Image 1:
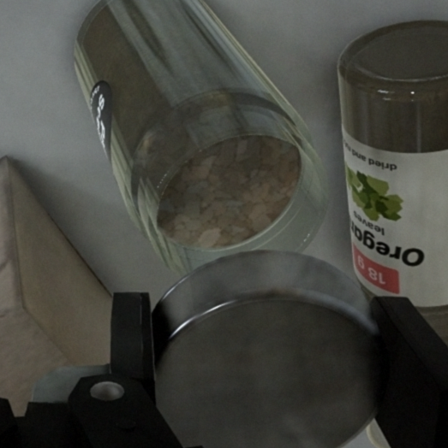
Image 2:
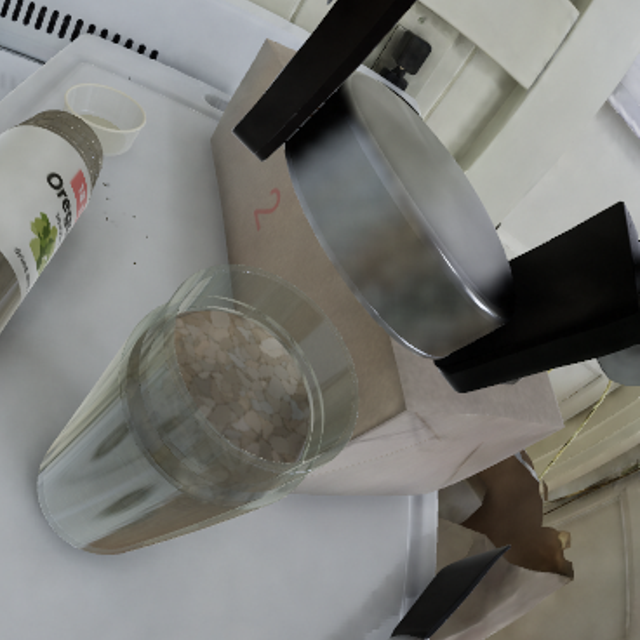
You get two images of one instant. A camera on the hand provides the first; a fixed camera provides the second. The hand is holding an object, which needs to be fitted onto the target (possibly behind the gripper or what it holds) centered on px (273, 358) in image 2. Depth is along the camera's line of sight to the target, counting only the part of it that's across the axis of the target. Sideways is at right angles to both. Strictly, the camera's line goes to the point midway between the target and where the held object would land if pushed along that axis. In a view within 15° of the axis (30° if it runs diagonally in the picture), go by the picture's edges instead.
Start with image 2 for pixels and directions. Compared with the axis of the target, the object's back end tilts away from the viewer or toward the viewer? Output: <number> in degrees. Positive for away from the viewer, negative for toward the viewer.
3
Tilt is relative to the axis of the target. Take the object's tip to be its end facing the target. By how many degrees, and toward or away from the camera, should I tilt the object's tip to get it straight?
3 degrees, away from the camera.
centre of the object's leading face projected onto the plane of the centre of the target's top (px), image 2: (307, 307)
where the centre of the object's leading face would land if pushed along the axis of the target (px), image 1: (225, 276)
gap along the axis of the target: 2.2 cm
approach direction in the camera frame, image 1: [-0.20, -0.52, 0.83]
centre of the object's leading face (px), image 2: (383, 228)
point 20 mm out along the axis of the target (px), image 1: (273, 268)
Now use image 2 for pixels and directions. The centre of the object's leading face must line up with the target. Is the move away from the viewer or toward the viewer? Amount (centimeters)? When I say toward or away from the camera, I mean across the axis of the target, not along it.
1.6 cm toward
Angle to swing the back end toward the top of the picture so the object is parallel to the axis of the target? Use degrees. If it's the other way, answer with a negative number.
10
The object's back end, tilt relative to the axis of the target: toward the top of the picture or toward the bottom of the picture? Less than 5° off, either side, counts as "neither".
down
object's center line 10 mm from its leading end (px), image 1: (266, 379)
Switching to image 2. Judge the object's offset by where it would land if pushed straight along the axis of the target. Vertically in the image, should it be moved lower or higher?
Lower
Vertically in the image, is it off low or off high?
High
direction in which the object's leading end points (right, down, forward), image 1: [-0.02, -0.52, 0.85]
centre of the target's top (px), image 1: (240, 211)
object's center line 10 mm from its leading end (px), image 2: (430, 193)
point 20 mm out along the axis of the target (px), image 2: (351, 285)
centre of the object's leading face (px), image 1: (258, 343)
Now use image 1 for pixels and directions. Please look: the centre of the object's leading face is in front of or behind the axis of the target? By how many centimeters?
1.3 cm behind
